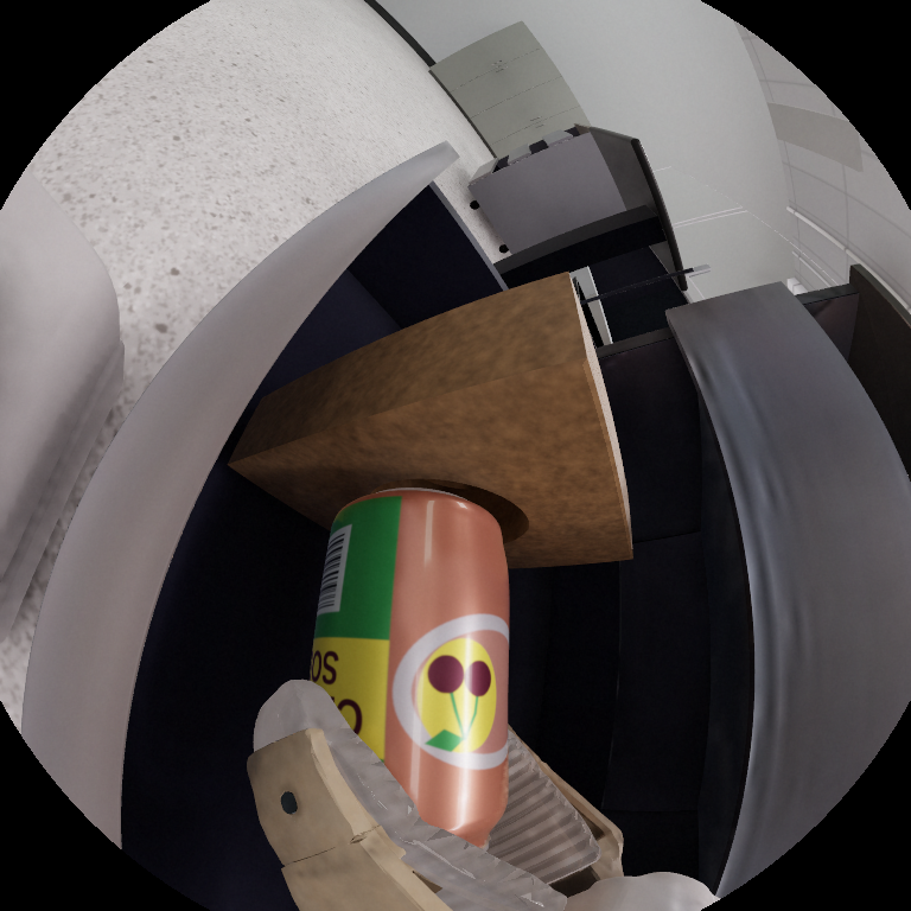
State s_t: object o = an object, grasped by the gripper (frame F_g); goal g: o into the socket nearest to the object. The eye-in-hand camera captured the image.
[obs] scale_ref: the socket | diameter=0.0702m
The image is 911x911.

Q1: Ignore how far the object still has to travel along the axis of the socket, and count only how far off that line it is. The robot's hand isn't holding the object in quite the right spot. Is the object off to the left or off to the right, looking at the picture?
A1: It's off to the left.

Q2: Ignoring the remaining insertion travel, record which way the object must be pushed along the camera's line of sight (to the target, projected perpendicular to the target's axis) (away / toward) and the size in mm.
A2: Away, 10.9 mm

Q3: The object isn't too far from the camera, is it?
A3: No, it isn't.

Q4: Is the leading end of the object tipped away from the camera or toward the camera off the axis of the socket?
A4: away

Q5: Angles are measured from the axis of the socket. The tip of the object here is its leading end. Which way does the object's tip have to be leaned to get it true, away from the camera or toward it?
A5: Toward

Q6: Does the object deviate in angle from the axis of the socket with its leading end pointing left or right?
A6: left

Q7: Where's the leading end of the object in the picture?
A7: [419, 520]

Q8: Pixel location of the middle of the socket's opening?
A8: [447, 519]

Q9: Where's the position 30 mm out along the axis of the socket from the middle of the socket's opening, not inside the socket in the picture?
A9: [436, 586]

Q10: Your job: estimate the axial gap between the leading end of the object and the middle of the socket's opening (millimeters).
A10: 7.2 mm

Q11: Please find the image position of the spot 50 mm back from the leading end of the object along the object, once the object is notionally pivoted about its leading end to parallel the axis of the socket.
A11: [395, 646]

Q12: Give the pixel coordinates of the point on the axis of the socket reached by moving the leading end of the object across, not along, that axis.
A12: [445, 535]

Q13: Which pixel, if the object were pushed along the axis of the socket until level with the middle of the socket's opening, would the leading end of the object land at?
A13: [422, 504]

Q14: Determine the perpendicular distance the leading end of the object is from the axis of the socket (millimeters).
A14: 15.8 mm
